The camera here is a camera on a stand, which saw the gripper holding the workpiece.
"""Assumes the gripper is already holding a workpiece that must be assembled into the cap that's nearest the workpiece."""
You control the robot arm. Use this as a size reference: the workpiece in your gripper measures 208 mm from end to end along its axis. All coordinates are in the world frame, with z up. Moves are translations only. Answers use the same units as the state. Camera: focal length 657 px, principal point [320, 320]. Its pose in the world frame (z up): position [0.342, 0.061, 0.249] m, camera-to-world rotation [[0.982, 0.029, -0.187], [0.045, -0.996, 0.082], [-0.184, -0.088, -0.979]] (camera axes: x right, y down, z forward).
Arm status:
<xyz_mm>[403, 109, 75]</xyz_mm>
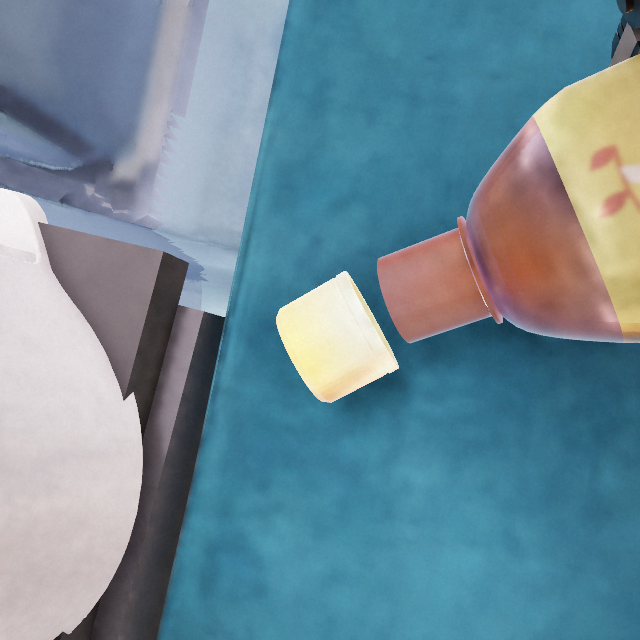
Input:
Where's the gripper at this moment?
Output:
[403, 109, 75]
